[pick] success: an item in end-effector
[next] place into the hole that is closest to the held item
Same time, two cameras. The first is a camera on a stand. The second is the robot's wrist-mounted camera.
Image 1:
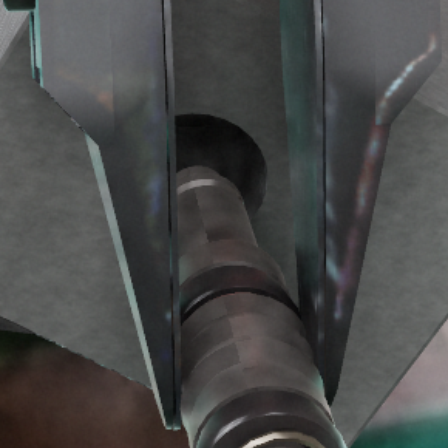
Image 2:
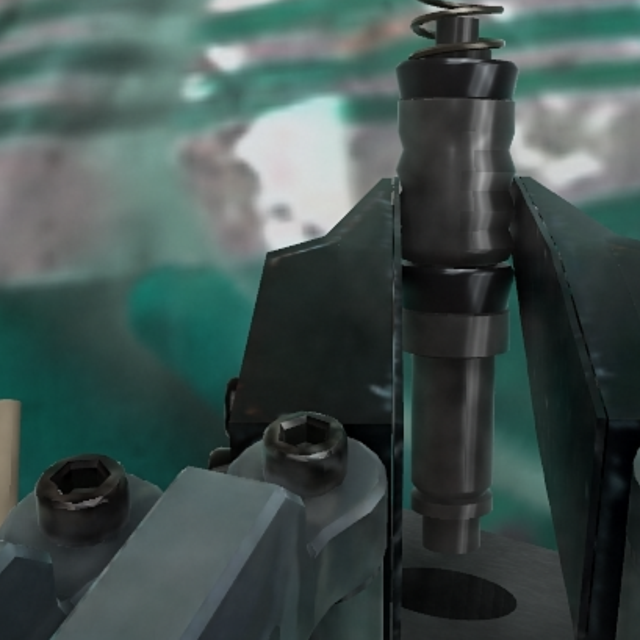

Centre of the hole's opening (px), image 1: x=194, y=179
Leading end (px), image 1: x=196, y=192
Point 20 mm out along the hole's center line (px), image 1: x=195, y=269
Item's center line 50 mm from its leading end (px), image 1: x=262, y=438
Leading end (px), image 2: x=450, y=544
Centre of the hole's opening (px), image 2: x=445, y=592
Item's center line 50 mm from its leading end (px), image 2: x=456, y=115
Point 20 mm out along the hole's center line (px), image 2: x=466, y=424
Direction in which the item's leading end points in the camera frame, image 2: [-0.01, 1.00, 0.03]
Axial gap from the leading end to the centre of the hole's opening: 6.2 mm
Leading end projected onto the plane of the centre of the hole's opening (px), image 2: x=444, y=597
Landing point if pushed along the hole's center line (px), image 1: x=195, y=166

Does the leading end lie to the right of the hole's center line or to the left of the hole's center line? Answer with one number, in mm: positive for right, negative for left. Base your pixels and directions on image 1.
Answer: 0.2

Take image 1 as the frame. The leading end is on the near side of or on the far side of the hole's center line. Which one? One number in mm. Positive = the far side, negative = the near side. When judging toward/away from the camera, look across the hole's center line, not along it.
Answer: -1.7

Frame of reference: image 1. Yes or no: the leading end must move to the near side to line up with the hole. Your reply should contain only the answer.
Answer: No

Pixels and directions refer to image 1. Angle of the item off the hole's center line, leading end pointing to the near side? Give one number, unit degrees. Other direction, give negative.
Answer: -2

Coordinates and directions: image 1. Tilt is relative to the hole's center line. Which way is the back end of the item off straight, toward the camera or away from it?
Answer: Toward the camera, by 2°.
